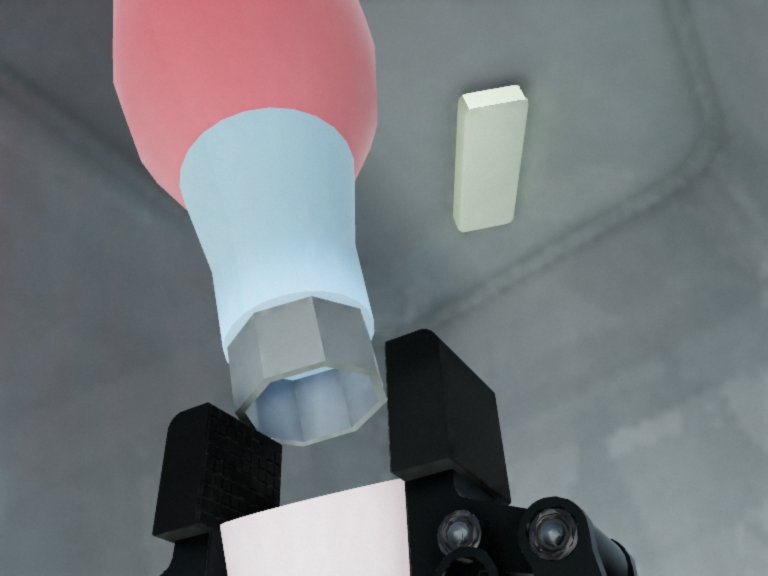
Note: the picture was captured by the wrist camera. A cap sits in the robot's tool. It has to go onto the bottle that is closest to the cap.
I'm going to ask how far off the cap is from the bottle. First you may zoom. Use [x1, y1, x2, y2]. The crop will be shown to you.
[80, 106, 550, 576]
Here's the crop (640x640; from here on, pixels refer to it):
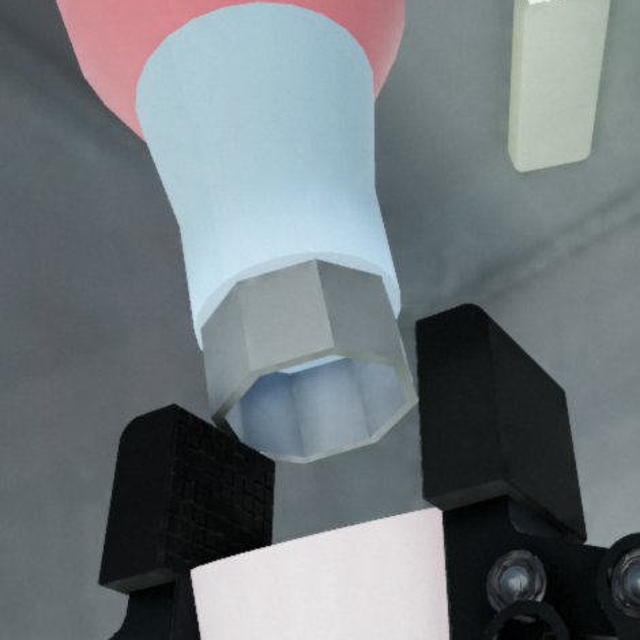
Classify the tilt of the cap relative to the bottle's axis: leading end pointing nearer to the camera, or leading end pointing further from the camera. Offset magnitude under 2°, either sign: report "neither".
nearer
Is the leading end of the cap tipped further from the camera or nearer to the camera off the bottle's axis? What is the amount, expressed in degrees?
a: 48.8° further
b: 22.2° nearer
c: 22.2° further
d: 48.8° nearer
b
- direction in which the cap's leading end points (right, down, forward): [-0.23, -0.93, 0.29]
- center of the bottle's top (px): (318, 409)
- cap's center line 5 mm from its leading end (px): (353, 586)
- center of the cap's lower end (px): (343, 534)
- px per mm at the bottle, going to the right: 8.6
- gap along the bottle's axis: 20 mm
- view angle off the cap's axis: 87.8°
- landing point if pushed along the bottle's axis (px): (310, 371)
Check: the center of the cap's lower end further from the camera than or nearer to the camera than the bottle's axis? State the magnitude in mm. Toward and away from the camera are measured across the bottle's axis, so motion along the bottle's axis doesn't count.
nearer, 8 mm
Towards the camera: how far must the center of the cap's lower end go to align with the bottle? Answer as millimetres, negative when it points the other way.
-8
